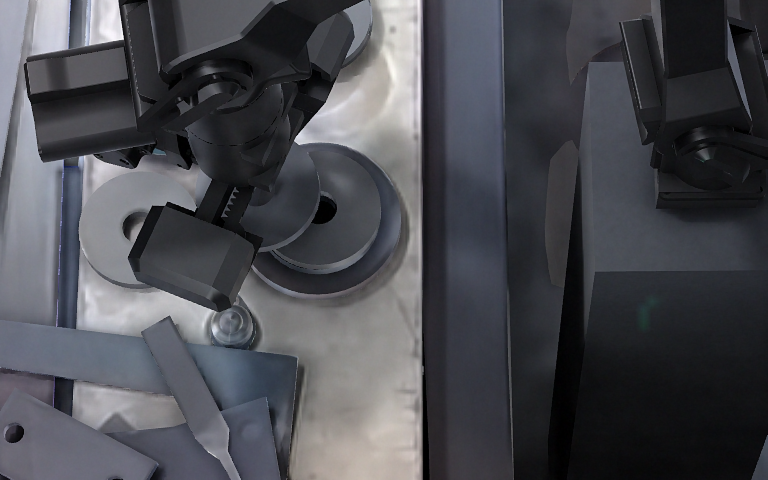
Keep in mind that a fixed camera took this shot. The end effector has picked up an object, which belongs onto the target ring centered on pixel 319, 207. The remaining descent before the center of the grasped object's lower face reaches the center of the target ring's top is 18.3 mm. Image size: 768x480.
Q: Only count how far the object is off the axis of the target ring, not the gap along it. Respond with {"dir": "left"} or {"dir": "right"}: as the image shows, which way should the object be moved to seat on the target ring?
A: {"dir": "right"}

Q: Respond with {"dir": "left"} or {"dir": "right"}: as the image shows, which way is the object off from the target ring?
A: {"dir": "left"}

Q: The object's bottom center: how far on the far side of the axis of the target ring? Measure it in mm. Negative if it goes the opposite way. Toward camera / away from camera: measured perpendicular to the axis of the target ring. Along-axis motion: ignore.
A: 6.7

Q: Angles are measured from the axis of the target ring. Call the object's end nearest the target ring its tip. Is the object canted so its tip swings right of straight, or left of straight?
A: Right

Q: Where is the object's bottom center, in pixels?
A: (258, 194)

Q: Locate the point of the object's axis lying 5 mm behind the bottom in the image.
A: (257, 190)

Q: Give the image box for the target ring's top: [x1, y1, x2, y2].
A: [257, 150, 380, 265]

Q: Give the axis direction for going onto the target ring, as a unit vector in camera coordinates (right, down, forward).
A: [0.02, 0.37, 0.93]

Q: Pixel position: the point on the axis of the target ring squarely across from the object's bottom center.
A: (317, 195)

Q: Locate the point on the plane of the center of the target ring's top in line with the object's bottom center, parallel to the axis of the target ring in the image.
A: (260, 205)

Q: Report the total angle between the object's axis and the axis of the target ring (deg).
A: 5°
